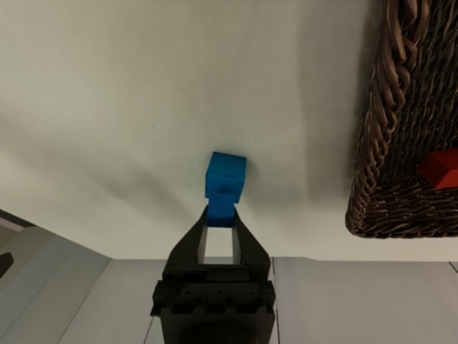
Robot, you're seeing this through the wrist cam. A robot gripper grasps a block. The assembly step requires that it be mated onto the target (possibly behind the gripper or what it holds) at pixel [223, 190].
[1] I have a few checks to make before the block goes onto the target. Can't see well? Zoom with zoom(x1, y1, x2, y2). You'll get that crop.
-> zoom(180, 130, 280, 230)
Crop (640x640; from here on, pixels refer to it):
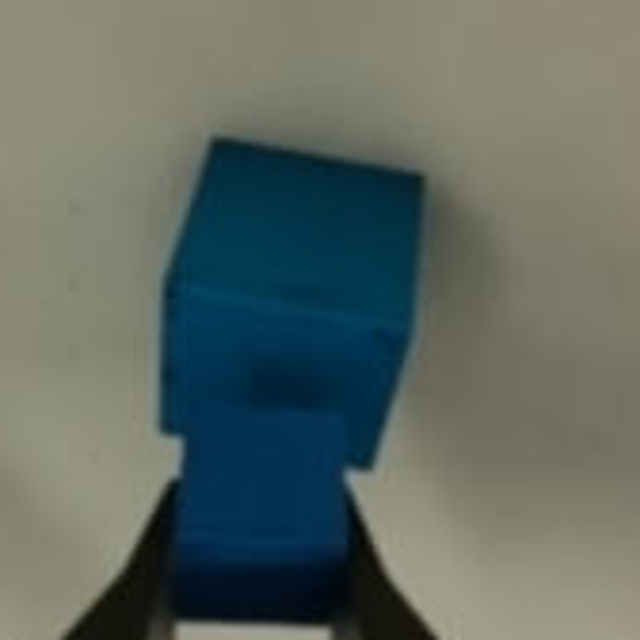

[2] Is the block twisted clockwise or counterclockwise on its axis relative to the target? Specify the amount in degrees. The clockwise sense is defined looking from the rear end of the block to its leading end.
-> 1.7 deg counterclockwise

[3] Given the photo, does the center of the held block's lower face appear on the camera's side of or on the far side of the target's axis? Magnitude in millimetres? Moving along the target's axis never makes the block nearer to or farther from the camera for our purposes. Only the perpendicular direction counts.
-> 2.0 mm to the camera's side

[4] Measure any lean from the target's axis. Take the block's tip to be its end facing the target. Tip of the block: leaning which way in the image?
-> Left

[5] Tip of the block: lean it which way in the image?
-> Right

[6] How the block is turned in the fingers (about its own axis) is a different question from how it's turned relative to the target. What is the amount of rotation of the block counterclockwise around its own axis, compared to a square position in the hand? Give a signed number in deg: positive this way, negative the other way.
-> -1.8

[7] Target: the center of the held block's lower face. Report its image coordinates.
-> [260, 452]

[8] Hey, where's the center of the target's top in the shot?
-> [275, 387]

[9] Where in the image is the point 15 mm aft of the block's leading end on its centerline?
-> [258, 519]

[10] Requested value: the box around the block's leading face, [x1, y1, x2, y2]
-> [185, 401, 343, 497]

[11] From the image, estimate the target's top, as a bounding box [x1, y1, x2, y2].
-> [155, 283, 415, 476]

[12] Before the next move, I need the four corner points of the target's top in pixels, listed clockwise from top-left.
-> [160, 283], [415, 330], [372, 476], [155, 436]

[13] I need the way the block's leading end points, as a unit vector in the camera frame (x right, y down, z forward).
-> [-0.01, -0.69, 0.72]

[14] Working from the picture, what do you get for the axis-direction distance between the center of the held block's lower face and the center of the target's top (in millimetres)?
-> 18.1

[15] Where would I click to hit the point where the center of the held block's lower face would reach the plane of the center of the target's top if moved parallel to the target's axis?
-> [274, 381]
